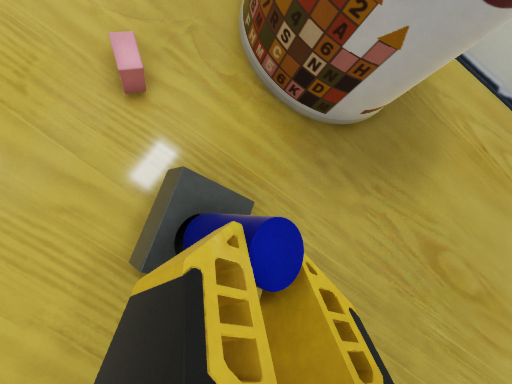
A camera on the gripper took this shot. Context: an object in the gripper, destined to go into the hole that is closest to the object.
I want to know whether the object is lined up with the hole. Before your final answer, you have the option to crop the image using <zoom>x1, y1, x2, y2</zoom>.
<zoom>140, 150, 300, 310</zoom>
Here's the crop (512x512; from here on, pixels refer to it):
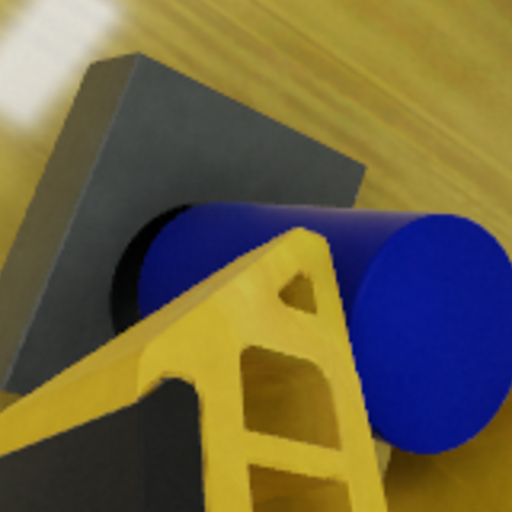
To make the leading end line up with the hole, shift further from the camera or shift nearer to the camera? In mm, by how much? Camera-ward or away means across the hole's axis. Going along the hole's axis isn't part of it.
nearer, 0.1 mm
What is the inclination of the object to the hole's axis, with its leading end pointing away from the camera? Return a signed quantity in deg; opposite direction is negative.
-1
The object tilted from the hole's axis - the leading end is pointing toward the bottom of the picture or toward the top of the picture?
down
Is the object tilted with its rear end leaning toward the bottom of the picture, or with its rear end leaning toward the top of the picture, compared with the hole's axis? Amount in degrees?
up, 2°
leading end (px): x=215, y=285
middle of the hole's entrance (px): x=198, y=293
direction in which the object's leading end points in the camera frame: [-0.61, 0.04, 0.79]
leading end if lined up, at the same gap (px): x=210, y=296
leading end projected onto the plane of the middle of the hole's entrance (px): x=202, y=281
